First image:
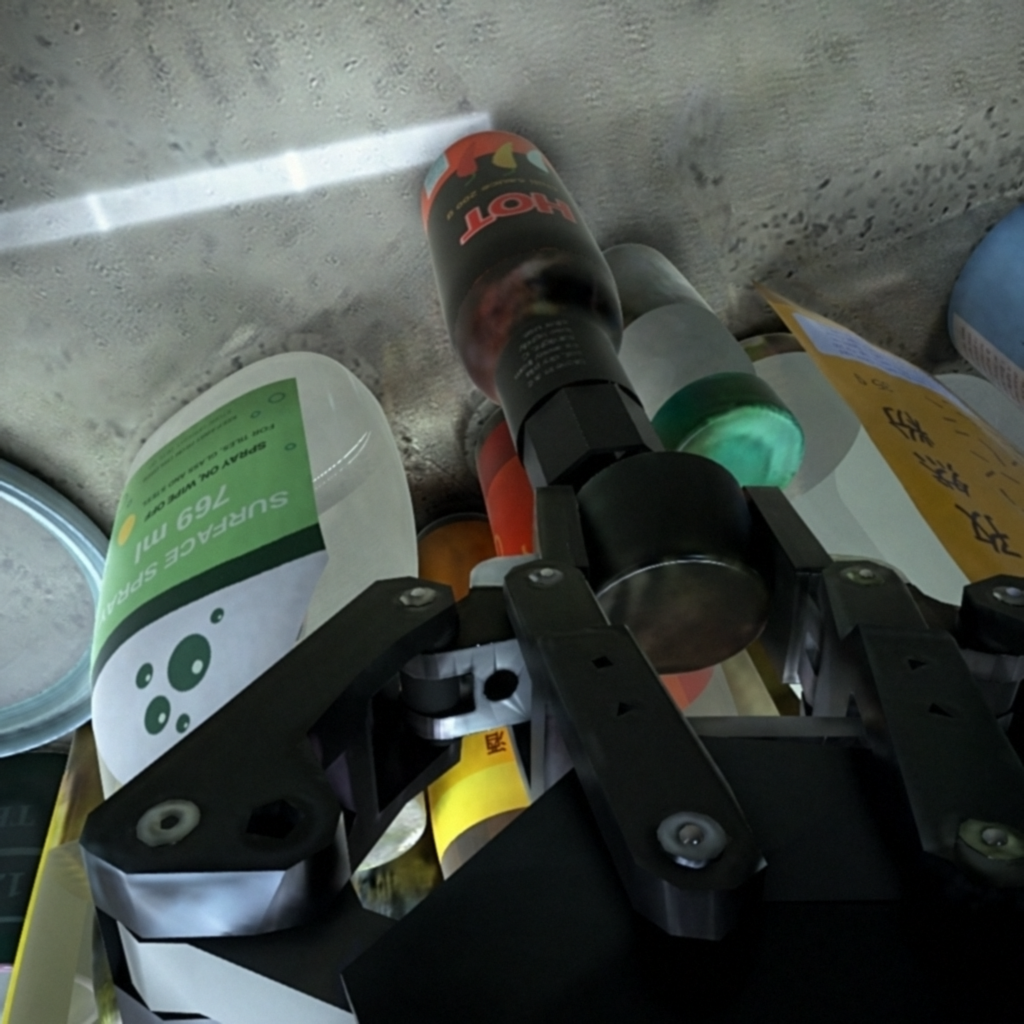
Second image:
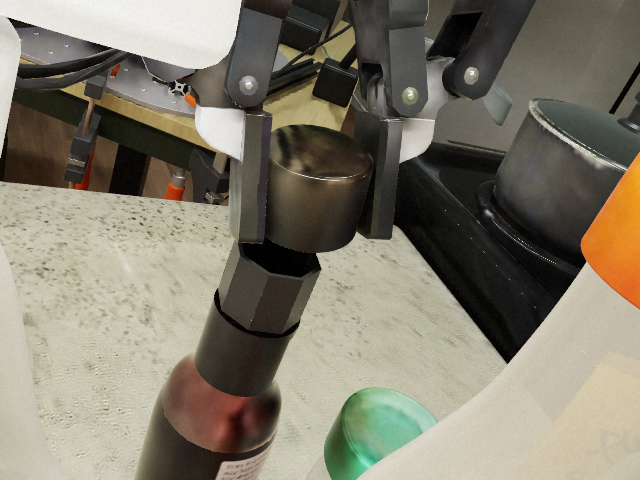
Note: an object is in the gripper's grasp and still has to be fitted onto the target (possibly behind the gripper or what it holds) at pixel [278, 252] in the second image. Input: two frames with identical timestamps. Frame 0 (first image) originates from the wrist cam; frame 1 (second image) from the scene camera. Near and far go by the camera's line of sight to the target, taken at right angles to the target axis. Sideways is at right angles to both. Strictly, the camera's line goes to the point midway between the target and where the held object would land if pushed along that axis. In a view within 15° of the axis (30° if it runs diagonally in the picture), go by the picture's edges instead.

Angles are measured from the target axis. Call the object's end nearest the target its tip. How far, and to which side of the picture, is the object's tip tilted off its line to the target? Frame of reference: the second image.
8° to the right

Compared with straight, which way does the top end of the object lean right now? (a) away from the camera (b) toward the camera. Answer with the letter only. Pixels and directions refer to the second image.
b

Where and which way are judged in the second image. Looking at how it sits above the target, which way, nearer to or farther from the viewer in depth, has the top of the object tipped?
Toward the viewer

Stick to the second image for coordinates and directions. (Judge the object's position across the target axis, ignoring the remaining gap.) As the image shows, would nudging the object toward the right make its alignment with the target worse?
Yes

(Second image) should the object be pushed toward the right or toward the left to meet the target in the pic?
toward the left

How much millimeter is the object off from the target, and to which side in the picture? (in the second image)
3.7 mm to the right

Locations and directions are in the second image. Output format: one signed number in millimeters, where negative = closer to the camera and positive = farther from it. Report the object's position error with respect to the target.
5.6
